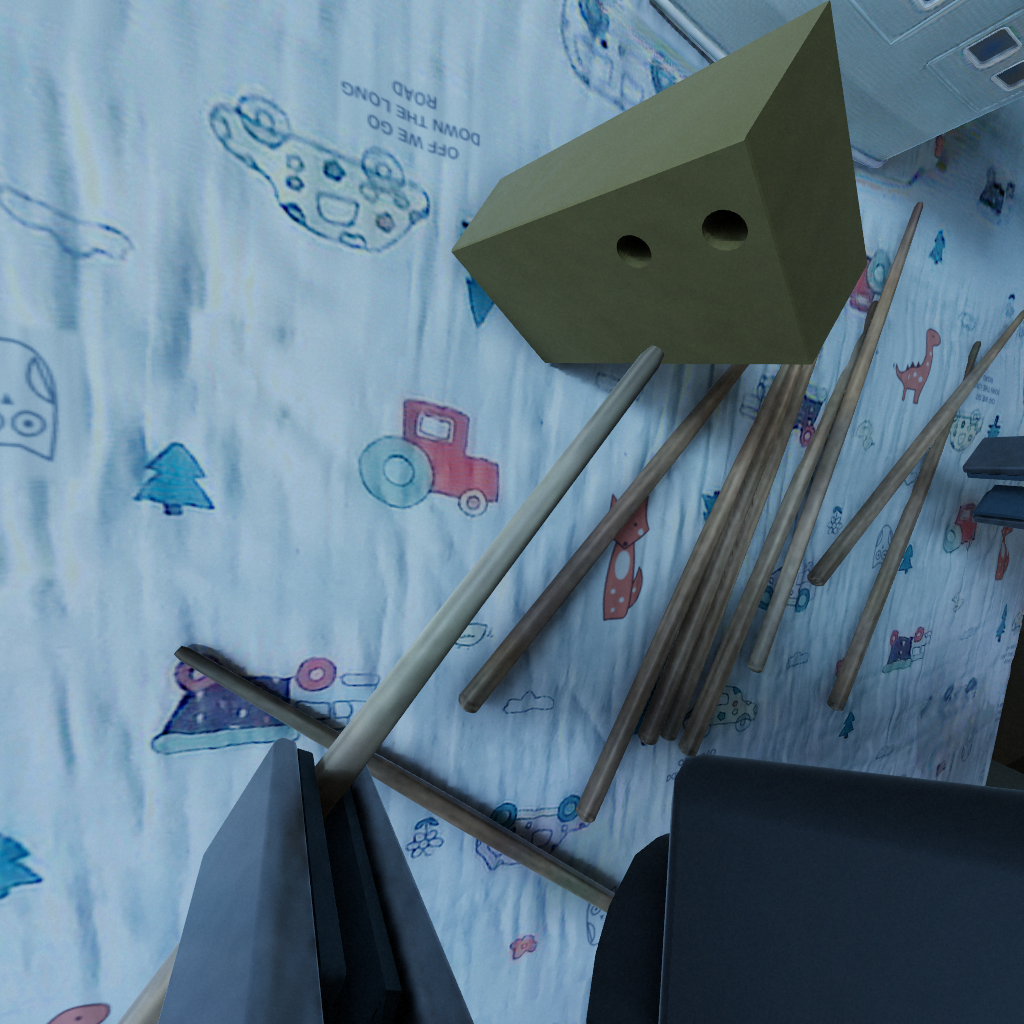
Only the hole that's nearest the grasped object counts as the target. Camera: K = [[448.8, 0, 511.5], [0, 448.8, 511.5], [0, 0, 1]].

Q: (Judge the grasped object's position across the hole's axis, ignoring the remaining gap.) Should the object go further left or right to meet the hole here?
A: left
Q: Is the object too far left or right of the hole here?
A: right
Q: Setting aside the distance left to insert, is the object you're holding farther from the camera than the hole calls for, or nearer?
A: Nearer
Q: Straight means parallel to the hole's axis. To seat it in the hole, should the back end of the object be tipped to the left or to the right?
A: right
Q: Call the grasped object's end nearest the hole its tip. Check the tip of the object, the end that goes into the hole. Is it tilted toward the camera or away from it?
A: Toward the camera
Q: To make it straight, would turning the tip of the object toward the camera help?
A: No
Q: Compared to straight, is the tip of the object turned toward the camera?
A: Yes
